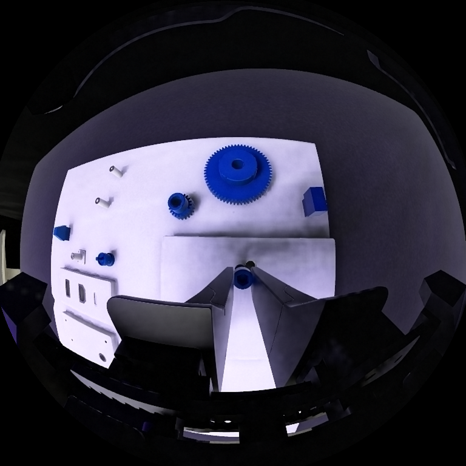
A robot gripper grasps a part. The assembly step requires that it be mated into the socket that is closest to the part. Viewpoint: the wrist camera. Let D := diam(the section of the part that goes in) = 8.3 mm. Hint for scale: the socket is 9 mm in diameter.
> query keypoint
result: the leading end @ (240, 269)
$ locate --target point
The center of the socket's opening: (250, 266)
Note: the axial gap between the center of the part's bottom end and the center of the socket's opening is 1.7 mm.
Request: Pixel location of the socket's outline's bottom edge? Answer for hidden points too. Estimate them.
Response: (250, 272)
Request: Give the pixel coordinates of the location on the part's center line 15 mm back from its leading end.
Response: (241, 274)
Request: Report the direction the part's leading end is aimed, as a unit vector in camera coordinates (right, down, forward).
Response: [-0.01, 0.00, 1.00]
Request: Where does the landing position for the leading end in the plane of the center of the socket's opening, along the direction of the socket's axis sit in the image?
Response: (240, 269)
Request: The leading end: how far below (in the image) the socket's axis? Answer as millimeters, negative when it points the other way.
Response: 2.2
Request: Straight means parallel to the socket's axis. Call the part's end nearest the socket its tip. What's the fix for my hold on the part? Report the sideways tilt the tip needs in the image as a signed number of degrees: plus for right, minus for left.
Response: 3°
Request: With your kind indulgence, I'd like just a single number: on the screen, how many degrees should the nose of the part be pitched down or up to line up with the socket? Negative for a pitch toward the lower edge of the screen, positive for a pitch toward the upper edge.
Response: -9°
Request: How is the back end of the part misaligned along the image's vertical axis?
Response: Tilted down
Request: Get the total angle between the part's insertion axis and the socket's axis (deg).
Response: 10°
